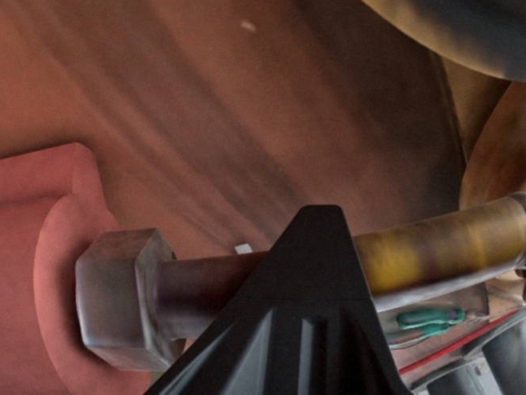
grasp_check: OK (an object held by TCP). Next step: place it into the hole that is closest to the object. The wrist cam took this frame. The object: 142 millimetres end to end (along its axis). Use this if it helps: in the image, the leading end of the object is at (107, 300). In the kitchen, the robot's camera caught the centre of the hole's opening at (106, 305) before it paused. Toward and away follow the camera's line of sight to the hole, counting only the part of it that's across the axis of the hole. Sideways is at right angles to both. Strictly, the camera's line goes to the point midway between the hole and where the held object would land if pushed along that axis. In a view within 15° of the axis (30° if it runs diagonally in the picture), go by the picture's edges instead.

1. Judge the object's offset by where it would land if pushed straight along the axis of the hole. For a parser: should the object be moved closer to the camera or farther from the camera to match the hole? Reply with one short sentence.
It should be moved farther from the camera.
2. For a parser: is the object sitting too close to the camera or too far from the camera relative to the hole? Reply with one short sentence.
It is too close to the camera.
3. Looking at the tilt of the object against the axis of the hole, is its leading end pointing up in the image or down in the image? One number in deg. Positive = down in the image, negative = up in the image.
-6
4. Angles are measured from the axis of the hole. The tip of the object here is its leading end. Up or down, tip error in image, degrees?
Up 6°
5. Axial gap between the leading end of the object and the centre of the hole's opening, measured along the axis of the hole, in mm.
6.4 mm
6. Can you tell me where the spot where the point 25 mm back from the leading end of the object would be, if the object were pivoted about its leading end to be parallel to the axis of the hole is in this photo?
(185, 290)
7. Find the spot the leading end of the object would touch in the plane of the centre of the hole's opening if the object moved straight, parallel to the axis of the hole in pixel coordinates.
(89, 302)
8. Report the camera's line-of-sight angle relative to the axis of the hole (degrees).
62
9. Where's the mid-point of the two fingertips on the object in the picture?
(319, 230)
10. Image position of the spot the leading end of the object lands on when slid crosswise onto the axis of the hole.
(123, 303)
